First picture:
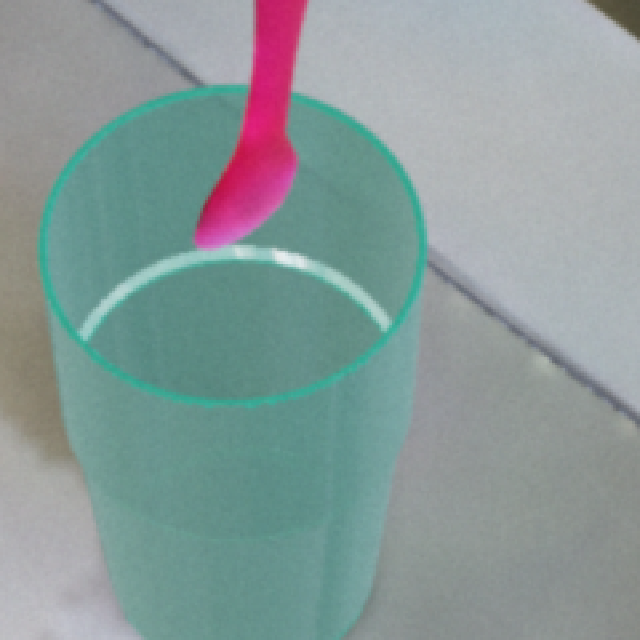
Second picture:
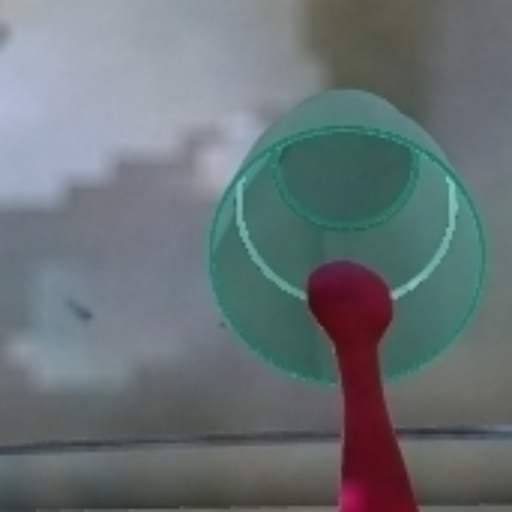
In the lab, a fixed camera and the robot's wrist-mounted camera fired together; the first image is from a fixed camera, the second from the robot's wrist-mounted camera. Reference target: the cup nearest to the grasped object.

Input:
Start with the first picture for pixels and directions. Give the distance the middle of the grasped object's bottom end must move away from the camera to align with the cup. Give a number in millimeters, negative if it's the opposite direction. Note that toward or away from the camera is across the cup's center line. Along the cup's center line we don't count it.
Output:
0.0

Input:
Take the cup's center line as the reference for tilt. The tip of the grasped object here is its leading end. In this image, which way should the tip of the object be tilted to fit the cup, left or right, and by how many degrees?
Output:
Right, 7 degrees
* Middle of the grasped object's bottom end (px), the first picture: [231, 239]
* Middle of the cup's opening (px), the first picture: [232, 241]
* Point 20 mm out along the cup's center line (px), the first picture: [230, 190]
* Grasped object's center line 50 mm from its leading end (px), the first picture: [256, 118]
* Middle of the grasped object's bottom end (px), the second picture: [346, 263]
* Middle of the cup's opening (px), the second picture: [346, 262]
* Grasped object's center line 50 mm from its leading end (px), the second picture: [357, 346]
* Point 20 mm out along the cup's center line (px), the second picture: [346, 284]
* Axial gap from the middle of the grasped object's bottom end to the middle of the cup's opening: 1.0 mm
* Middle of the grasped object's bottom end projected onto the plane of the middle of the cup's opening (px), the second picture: [346, 262]
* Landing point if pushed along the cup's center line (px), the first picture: [231, 241]
